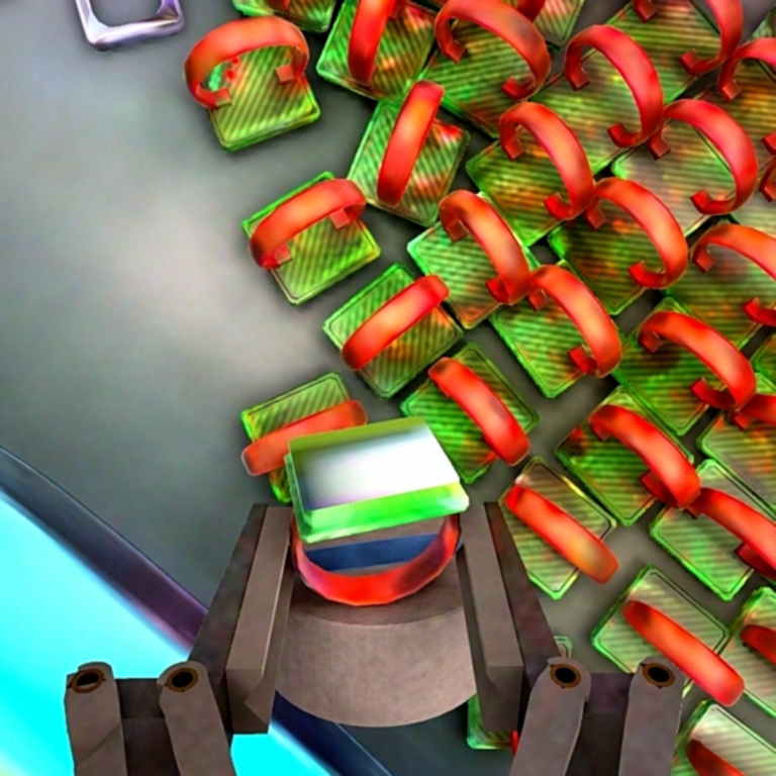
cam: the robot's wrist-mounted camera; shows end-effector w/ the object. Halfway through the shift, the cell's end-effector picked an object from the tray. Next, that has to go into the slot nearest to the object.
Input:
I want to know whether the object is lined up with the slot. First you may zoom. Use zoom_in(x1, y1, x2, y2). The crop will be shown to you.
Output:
zoom_in(190, 390, 560, 760)
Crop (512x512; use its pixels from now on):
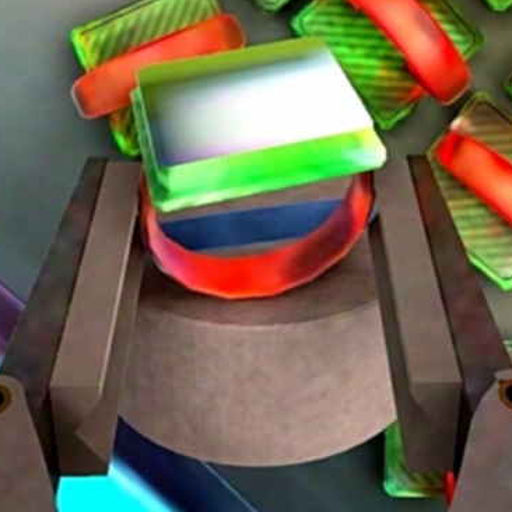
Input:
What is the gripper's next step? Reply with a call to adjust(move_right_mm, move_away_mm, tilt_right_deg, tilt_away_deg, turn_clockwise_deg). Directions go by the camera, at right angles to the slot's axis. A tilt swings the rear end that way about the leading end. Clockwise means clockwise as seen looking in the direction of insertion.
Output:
adjust(-1.2, 25.8, 4, 9, 0)
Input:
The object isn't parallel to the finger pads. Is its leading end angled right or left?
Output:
right
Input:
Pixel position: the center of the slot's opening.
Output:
(260, 225)
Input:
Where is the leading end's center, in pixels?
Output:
(265, 280)
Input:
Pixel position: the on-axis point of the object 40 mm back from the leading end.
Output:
(250, 127)
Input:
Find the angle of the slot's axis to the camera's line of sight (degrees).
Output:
60 deg
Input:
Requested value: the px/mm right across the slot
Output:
4.1
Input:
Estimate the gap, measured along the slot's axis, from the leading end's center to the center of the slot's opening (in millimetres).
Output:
1.1 mm
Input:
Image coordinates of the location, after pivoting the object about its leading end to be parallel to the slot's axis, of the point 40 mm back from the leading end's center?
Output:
(263, 112)
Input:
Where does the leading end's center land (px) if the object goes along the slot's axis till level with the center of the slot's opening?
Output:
(266, 285)
